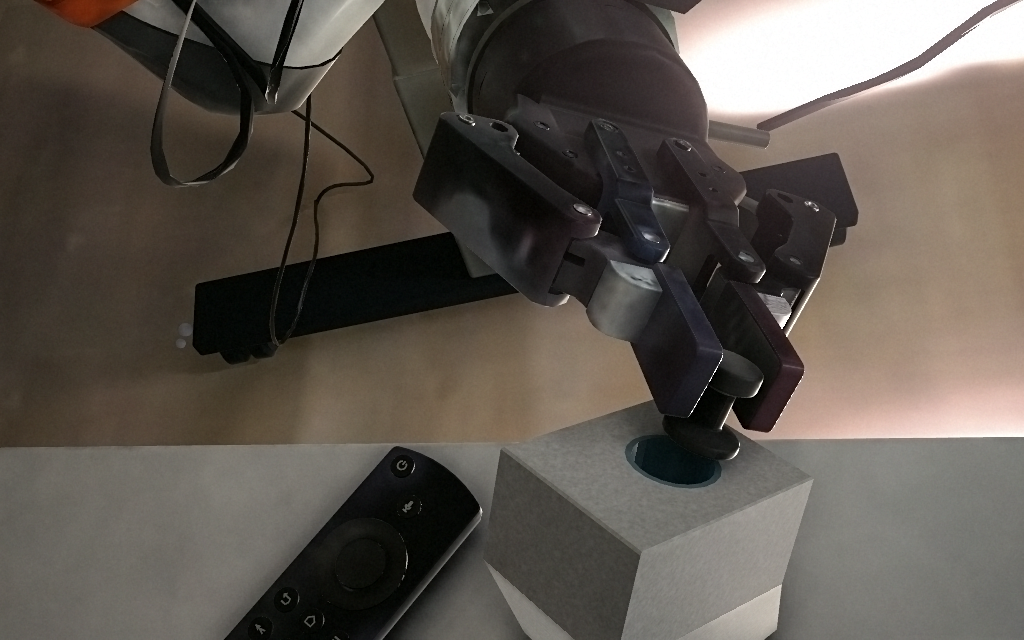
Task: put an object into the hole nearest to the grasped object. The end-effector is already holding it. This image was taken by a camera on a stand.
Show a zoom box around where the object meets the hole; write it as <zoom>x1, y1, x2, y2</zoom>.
<zoom>570, 300, 820, 550</zoom>
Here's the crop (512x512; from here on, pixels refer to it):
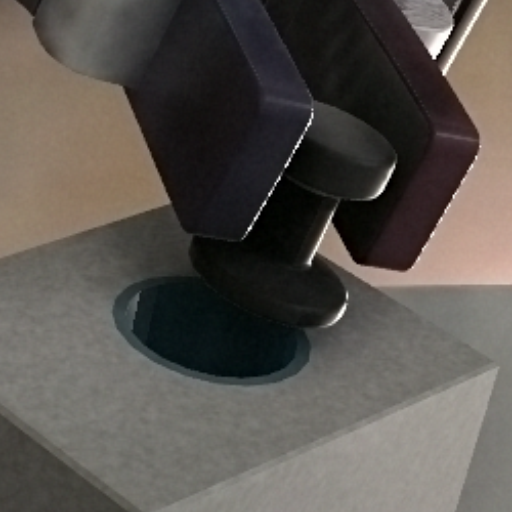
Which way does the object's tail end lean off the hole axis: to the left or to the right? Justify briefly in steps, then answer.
Leading end at [262, 285]
20 mm back along its center line: [328, 143]
If it were straight, that would be at [298, 139]
The difference has a component of 30.7 px to the right
At about 8.66 px/mm, that's 30.7 / 8.66 = 3.5 mm
Its tail end leans asin(3.5 / 20) = 10° that way, so its leading end points to the left
=> right
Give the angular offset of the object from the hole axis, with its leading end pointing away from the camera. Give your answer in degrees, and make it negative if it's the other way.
-6
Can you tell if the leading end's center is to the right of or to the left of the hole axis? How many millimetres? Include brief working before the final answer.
Leading end at [262, 285], hole at [211, 328]
Gap along the axis ≈ 4.0 mm
Pushed straight in, it lands at [255, 312]
Its miss has a component of 39.0 px to the right
Scale that way ≈ 8.42 px/mm
Offset = 39.0 / 8.42 = 4.6 mm
=> 4.6 mm right
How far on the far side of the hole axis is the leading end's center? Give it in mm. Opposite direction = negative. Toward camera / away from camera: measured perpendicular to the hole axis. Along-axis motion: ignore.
+6.4
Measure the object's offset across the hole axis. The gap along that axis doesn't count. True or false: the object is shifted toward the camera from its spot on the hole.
False
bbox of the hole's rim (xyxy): [126, 282, 296, 377]
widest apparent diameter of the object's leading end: 166 px
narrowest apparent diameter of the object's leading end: 63 px
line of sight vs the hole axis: 60 degrees
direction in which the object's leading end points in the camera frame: [-0.33, 0.87, 0.36]
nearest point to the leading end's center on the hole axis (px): [218, 300]
